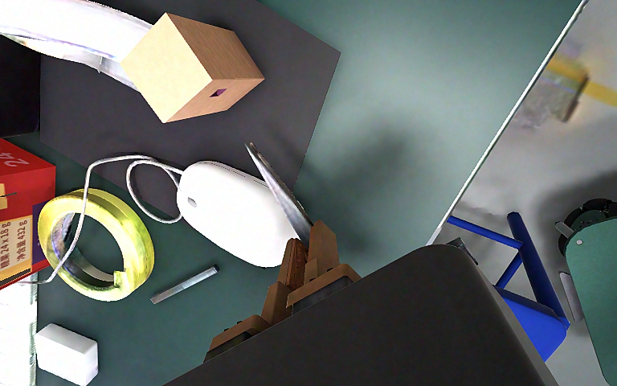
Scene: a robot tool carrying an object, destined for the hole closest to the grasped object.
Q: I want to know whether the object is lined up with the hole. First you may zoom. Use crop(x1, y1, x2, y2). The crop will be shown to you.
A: crop(180, 70, 300, 190)
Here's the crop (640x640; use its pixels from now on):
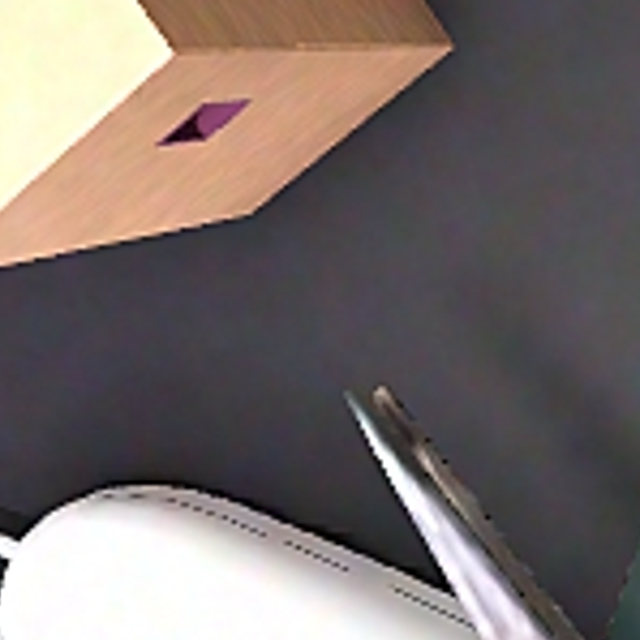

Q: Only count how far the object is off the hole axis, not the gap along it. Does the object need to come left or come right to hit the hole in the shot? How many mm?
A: Right, 2.1 mm

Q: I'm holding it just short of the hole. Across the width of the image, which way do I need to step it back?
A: To the right.

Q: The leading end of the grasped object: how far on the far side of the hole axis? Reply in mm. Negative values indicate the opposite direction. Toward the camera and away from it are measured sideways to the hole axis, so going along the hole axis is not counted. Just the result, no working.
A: -2.8

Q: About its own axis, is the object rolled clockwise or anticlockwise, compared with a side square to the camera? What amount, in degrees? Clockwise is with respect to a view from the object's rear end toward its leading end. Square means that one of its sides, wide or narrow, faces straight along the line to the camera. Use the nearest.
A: Unclear from this view: probably between 14° anticlockwise and 44° anticlockwise. I'd look again from closer, or from another side.

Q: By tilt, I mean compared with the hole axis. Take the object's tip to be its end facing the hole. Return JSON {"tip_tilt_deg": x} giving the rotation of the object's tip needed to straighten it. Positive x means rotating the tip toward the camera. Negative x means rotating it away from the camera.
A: {"tip_tilt_deg": 12}

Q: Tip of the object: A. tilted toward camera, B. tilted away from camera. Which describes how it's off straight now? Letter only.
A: B

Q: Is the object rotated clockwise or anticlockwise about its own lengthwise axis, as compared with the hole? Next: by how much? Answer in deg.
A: Hard to tell from this view: probably between 9° clockwise and 22° anticlockwise. A closer look or another angle would help.

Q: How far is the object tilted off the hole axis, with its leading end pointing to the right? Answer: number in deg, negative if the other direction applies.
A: 1

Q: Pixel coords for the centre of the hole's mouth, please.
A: (205, 122)

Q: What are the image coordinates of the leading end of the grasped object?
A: (366, 389)

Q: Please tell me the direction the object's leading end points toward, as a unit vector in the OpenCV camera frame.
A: [-0.56, -0.83, 0.06]

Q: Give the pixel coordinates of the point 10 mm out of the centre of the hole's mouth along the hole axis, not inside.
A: (261, 204)

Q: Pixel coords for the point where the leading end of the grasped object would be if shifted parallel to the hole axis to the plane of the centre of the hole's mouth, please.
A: (184, 127)

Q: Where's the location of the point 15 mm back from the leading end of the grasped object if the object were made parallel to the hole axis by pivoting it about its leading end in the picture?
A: (447, 506)

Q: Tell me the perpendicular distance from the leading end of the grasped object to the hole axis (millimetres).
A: 3.5 mm
